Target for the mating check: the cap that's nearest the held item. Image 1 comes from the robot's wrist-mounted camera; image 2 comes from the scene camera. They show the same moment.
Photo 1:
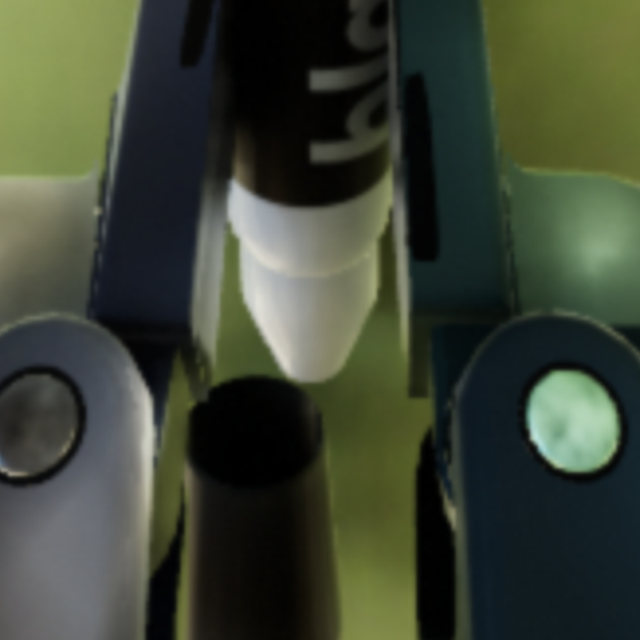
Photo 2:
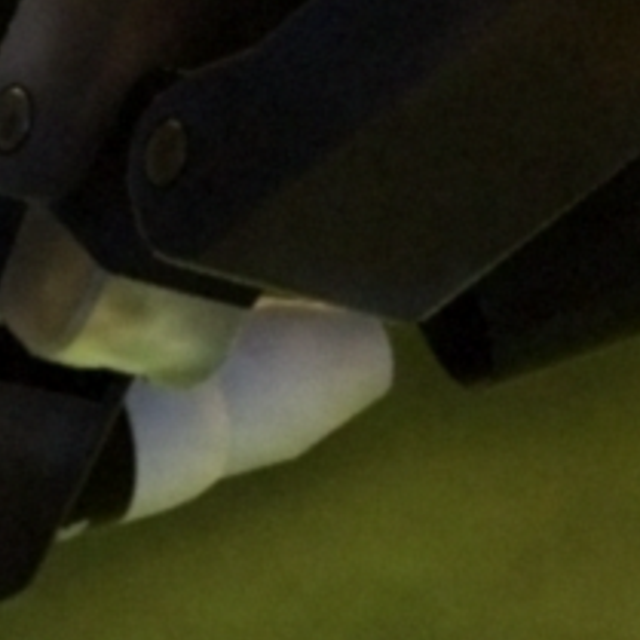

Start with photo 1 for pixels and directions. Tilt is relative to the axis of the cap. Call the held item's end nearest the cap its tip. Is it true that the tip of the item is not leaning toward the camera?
Yes
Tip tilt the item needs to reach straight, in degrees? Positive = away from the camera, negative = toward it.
-11°
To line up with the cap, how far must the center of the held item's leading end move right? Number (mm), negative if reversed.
-6.3
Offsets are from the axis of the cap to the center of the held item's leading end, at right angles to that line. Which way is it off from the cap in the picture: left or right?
Right
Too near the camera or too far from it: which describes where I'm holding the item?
Too far from it.
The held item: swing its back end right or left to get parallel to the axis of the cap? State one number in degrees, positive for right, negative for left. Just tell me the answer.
1
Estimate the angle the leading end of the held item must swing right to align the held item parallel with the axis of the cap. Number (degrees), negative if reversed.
-1
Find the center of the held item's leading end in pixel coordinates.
(310, 349)
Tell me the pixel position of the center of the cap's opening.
(253, 430)
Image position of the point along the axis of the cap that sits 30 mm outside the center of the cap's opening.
(249, 173)
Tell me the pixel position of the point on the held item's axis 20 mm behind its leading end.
(308, 209)
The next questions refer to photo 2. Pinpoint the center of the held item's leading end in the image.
(368, 351)
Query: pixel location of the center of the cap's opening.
(450, 311)
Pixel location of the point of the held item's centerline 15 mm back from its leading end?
(221, 391)
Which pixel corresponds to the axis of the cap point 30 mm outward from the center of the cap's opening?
(151, 445)
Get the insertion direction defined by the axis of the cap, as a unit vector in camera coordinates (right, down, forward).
[0.86, -0.40, 0.30]
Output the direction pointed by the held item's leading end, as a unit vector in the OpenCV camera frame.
[0.87, -0.26, 0.42]
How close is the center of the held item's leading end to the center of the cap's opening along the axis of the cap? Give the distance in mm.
5.1 mm
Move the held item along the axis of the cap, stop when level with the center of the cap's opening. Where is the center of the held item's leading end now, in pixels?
(418, 328)
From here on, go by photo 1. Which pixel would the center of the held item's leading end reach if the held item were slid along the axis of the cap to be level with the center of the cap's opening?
(311, 390)
